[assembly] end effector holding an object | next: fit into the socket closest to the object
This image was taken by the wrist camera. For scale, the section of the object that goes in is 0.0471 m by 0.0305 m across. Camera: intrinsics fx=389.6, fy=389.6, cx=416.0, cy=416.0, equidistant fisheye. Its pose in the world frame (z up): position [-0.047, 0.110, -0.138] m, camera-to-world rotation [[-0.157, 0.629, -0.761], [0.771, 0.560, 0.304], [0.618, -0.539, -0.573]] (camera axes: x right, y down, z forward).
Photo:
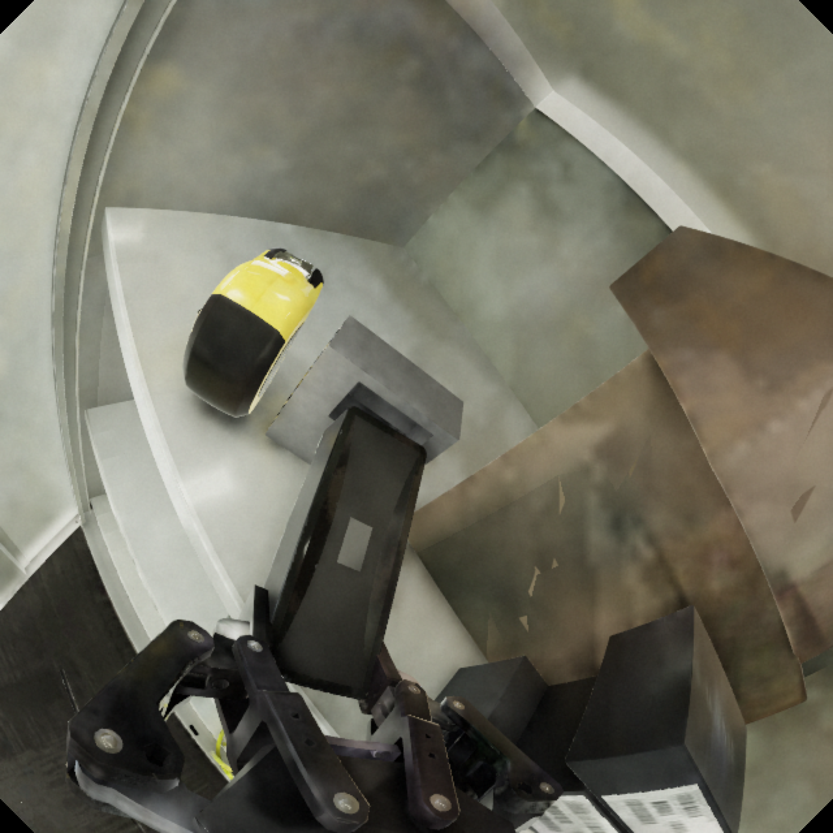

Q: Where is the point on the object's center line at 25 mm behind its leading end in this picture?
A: (362, 479)
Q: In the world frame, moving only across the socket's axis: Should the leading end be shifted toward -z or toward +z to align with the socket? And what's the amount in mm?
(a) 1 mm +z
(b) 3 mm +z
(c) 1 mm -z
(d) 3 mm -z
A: b
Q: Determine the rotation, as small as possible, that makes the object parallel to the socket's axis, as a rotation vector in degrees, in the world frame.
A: [0, -11, -5]
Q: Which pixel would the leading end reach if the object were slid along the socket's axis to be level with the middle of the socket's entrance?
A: (378, 430)
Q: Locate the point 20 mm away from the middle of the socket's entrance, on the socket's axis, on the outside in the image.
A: (370, 452)
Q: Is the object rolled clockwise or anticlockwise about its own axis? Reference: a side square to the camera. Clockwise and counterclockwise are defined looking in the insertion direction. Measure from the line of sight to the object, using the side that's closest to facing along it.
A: Clockwise
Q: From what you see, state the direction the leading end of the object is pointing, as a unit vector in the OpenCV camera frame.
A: [0.20, -0.76, 0.61]
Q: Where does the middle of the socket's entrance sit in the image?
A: (379, 425)
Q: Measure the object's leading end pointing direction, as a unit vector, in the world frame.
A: [-0.98, -0.09, 0.19]
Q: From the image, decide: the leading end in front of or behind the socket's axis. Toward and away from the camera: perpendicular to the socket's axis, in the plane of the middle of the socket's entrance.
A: Behind
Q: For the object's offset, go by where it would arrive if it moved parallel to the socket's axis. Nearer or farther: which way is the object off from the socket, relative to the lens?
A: Farther
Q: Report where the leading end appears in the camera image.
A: (375, 437)
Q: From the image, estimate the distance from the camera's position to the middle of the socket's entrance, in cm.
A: 20.2 cm
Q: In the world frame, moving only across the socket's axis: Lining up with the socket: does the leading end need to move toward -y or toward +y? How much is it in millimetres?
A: 1 mm -y
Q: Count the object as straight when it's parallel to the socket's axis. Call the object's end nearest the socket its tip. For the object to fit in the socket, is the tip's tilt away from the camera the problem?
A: No
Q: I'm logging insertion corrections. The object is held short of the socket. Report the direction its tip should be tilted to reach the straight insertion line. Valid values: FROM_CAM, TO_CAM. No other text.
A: FROM_CAM
